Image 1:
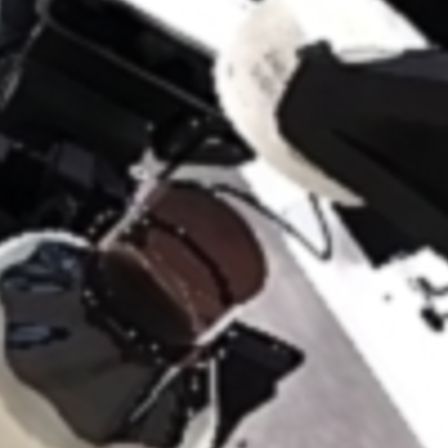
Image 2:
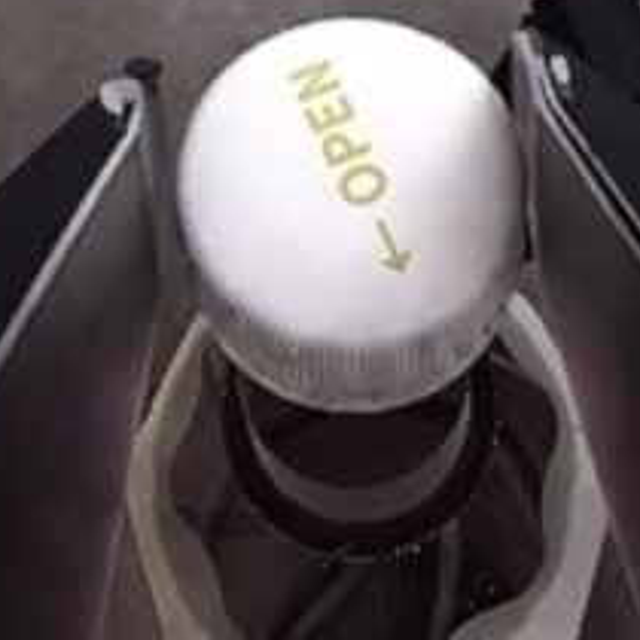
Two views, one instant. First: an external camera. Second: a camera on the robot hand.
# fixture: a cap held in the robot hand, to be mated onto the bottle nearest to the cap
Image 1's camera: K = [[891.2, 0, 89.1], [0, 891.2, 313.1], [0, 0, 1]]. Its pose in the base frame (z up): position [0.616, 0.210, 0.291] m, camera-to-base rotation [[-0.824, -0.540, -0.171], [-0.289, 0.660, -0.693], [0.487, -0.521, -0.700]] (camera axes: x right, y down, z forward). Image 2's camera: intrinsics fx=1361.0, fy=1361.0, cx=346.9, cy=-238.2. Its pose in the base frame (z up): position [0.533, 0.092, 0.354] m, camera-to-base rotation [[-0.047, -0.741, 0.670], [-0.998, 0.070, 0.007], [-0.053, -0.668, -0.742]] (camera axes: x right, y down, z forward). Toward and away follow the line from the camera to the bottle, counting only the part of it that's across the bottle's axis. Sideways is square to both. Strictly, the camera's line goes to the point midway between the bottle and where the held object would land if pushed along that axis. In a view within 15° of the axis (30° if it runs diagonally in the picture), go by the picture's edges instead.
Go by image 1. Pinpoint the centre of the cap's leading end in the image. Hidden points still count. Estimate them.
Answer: (300, 122)

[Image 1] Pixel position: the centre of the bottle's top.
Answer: (207, 238)

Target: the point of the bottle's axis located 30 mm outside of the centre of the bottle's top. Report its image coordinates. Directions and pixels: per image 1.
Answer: (334, 111)

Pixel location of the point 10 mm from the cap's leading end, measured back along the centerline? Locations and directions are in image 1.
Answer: (348, 71)

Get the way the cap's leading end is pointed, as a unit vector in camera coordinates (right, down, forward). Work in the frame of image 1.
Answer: [-0.48, 0.54, 0.69]

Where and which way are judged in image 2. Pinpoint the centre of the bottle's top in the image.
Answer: (353, 358)

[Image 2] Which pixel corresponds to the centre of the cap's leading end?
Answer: (354, 241)

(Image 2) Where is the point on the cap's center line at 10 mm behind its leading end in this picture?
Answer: (351, 192)

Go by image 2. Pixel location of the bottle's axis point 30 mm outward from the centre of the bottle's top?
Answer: (336, 241)

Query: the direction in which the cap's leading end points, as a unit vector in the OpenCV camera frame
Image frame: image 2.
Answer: [0.04, 0.68, 0.74]

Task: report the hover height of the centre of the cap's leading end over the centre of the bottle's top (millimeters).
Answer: 25 mm

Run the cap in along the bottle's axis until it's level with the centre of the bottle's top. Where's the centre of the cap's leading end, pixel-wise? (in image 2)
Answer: (366, 337)

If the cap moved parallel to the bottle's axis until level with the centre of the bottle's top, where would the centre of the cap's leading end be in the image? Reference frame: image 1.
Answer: (199, 226)

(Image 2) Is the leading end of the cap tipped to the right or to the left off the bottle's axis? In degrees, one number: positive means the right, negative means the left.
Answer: -1

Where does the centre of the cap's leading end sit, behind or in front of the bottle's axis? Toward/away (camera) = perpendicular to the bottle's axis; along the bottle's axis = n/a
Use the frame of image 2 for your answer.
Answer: Behind

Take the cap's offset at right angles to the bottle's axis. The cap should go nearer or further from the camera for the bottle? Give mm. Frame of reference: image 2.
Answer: Nearer, 2 mm.

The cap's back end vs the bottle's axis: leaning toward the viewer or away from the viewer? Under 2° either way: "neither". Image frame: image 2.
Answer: neither

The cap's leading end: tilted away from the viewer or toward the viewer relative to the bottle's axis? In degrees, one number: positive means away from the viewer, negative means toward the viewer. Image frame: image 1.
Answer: -1
